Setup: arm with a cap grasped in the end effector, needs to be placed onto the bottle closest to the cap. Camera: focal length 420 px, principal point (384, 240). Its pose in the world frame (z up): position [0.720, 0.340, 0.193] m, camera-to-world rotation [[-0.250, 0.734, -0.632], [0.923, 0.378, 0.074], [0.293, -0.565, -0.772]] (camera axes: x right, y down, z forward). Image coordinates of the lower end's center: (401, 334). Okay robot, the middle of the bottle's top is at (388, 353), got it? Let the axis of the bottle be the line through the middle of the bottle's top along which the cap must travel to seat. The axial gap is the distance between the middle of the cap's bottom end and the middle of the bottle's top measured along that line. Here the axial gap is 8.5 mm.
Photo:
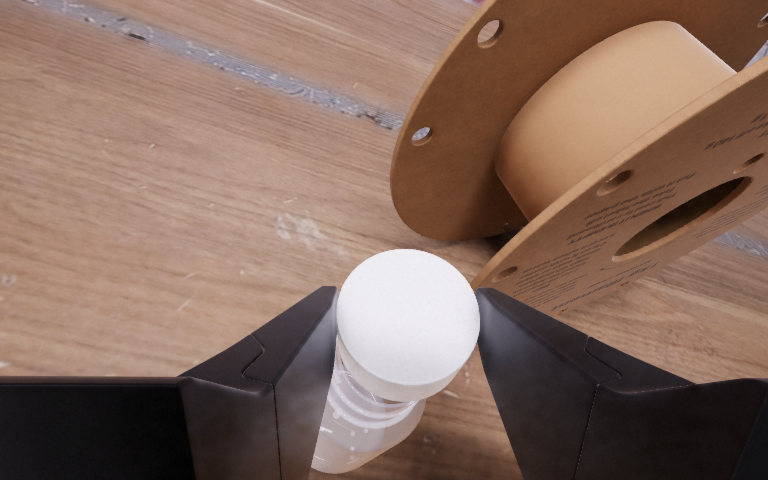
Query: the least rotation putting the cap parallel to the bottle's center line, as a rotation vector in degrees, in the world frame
[-12, -8, 0]
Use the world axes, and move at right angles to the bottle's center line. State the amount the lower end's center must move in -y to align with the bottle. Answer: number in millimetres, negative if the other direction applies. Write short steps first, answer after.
Move right ≈ -1.5 mm, along [-0.26, 0.97, 0.00]
Move down in the image ≈ 2.8 mm, along [0.97, 0.26, 0.00]
y: -1.5 × 0.97 + 2.8 × 0.26 = -0.7 mm
=> 0.7
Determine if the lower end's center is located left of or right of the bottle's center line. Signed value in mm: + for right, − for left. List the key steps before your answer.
Lower end at (401, 334), bottle at (388, 353)
Gap along the axis ≈ 8.5 mm
Pushed straight on, it lands at (392, 345)
Its miss has a component of 4.8 px right
Scale that way ≈ 3.21 px/mm
Offset = 4.8 / 3.21 = 1.5 mm
=> 1.5
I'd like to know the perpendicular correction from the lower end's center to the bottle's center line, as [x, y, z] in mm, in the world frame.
[3.1, -0.7, 0.0]
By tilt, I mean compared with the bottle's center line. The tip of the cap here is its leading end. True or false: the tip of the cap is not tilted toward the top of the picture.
False
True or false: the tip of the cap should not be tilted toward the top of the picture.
True
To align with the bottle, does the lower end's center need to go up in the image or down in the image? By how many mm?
2.8 mm down
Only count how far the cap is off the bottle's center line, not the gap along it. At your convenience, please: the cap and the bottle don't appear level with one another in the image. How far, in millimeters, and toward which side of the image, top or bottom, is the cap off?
Toward the top, 2.8 mm
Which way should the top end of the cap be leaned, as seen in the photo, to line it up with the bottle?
Right
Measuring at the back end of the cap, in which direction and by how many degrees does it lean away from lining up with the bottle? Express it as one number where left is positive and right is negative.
+14°
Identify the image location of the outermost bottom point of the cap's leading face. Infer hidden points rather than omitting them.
(403, 401)
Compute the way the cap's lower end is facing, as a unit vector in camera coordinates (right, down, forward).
[-0.06, 0.52, 0.85]
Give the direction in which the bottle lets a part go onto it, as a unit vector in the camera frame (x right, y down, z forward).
[-0.29, 0.56, 0.77]
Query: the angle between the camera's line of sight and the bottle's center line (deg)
27
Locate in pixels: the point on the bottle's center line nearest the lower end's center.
(397, 343)
